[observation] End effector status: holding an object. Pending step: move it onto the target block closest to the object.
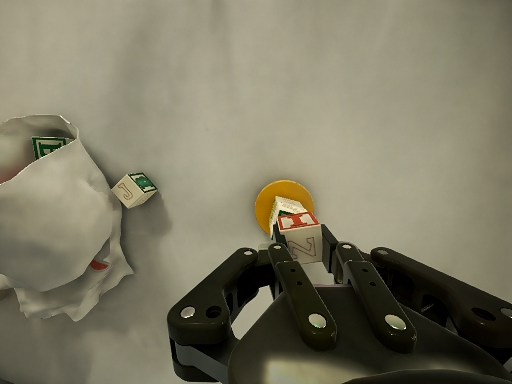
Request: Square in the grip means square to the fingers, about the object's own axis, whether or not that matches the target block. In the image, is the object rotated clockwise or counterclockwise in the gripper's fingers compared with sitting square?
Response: counterclockwise

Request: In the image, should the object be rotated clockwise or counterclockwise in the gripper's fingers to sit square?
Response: clockwise

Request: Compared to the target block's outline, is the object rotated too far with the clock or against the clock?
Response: against

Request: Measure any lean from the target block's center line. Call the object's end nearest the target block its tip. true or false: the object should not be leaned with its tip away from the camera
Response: false

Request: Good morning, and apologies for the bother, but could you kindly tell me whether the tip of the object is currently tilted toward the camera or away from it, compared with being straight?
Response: Toward

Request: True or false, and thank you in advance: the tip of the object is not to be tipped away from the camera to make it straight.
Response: False

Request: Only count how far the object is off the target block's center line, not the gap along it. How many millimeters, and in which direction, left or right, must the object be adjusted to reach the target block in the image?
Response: 4.0 mm, left
